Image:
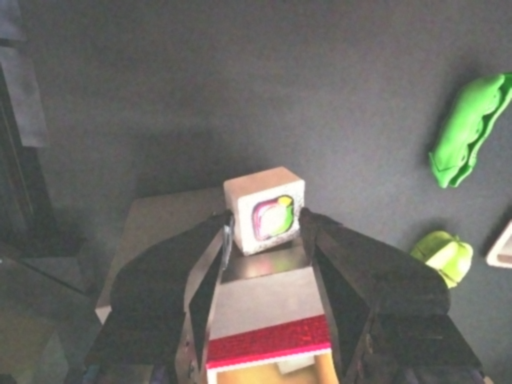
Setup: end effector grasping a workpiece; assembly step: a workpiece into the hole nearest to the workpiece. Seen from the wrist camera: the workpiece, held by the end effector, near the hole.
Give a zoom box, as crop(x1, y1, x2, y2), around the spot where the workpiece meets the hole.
crop(180, 160, 330, 310)
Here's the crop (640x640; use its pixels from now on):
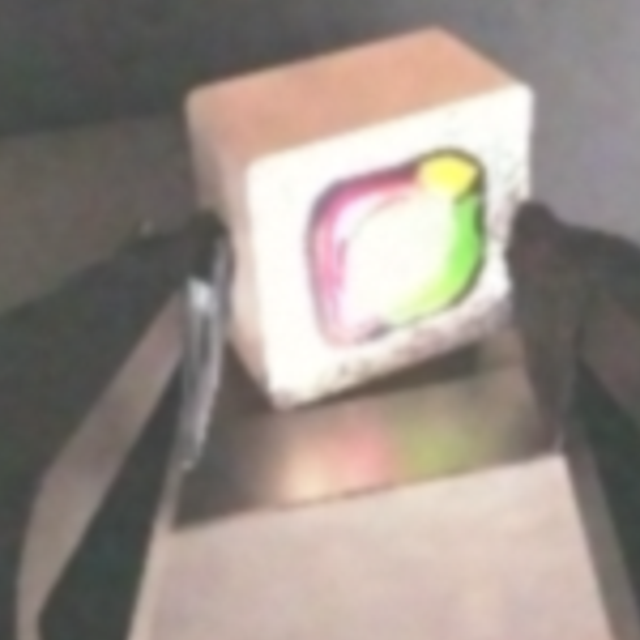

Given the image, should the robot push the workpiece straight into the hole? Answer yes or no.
No. Roll the workpiece 14 degrees clockwise, as seen from its back end. Then guide it straight in.

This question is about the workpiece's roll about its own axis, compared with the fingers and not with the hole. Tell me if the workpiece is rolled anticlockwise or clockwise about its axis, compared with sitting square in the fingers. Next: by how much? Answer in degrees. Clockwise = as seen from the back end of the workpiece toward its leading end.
26 degrees anticlockwise

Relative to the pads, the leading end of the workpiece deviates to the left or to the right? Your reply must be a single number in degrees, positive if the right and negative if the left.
4

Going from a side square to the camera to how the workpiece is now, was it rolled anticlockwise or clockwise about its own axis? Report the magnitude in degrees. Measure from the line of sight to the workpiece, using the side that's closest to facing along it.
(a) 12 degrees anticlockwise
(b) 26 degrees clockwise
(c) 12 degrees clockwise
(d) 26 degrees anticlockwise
d

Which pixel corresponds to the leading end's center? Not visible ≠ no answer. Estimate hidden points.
(367, 324)

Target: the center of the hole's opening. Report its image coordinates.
(366, 336)

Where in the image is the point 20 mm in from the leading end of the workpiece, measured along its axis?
(362, 200)

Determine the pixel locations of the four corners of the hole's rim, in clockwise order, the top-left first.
(214, 309), (476, 264), (532, 366), (237, 422)

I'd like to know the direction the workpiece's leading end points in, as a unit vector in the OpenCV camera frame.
[0.05, 0.87, 0.49]

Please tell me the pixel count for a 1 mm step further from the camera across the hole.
4.7

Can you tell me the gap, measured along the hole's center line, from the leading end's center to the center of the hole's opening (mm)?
1.8

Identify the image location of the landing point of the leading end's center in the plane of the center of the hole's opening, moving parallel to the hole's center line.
(367, 334)
